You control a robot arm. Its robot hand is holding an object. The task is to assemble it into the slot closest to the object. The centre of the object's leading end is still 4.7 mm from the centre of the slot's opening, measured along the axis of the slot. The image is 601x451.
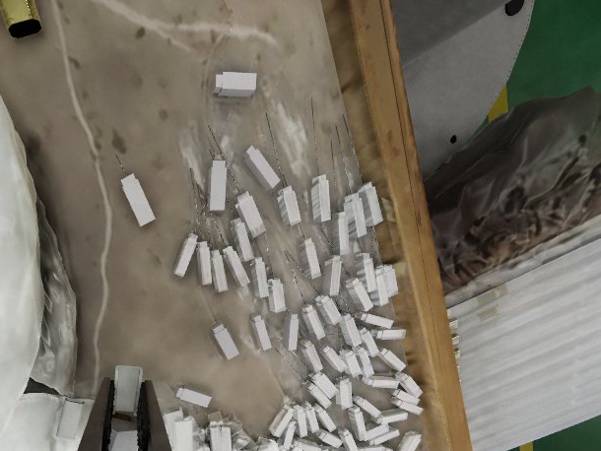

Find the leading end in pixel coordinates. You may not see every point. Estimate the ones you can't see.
[124, 412]
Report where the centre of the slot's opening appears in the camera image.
[118, 415]
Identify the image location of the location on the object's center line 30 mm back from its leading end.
[129, 370]
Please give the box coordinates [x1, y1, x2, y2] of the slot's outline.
[104, 410, 131, 421]
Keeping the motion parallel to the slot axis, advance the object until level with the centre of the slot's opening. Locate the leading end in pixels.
[122, 418]
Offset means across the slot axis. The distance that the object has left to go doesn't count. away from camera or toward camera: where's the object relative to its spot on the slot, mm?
toward camera, 2.2 mm
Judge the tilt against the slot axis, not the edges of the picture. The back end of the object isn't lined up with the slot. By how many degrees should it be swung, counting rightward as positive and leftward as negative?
+9.5°
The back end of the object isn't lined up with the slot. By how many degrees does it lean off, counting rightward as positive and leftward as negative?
-9.5°
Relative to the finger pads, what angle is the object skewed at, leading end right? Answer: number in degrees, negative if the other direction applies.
-0.4
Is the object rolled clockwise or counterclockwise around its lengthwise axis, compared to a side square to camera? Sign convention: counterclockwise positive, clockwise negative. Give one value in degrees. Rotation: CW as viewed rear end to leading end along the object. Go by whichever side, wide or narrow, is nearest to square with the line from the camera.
+2.0
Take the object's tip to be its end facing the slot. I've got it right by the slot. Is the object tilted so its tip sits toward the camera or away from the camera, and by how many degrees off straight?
Tip away from the camera, 17.0°
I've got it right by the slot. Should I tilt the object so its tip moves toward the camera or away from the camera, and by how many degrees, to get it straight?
Tip toward the camera, 17.0°
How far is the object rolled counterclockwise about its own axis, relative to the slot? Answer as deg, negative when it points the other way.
+0.4
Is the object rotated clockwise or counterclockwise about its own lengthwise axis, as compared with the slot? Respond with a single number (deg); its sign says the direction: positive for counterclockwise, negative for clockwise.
+0.4
